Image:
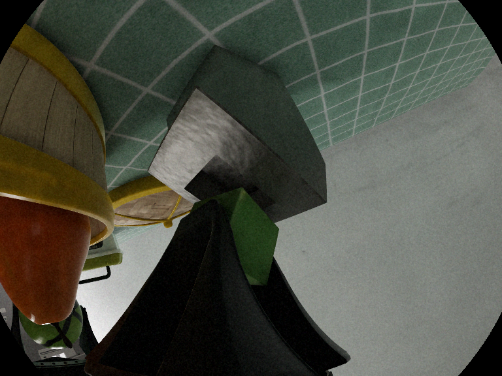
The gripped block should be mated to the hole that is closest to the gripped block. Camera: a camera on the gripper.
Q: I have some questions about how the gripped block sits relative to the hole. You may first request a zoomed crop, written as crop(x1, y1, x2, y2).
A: crop(180, 90, 390, 300)
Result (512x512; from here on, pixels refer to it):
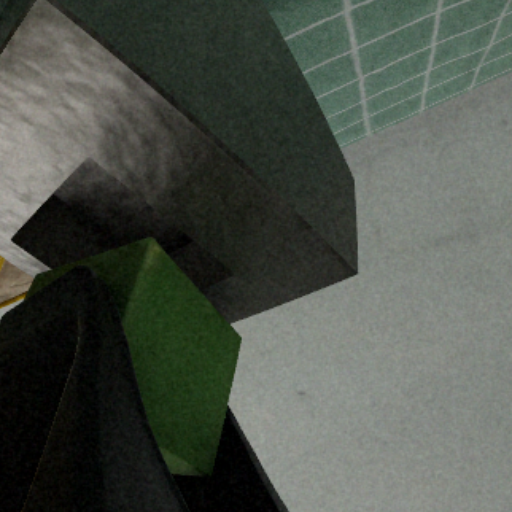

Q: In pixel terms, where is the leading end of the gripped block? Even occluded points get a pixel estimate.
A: (137, 304)

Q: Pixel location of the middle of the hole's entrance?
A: (112, 255)

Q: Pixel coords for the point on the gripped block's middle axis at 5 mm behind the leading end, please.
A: (130, 323)

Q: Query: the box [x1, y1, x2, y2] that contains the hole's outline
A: [7, 156, 237, 322]

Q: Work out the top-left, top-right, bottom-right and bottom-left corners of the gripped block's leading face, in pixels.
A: (34, 270), (153, 232), (244, 337), (127, 352)

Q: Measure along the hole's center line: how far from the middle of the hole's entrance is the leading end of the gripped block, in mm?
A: 5.8 mm

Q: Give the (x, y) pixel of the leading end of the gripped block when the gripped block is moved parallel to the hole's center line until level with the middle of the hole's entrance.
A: (144, 283)

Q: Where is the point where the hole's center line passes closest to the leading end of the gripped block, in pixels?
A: (103, 276)

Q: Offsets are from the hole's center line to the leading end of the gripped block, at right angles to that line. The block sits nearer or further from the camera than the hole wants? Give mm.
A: Further, 5.7 mm.

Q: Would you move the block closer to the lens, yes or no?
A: Yes

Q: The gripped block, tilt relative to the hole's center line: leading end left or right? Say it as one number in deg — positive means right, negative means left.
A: 1

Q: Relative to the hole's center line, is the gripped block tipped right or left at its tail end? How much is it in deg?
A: Left, 1 degree

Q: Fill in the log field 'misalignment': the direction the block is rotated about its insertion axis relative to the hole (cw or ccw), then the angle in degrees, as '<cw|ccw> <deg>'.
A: cw 14

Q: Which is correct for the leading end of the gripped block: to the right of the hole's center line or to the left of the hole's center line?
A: Right

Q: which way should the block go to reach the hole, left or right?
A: left
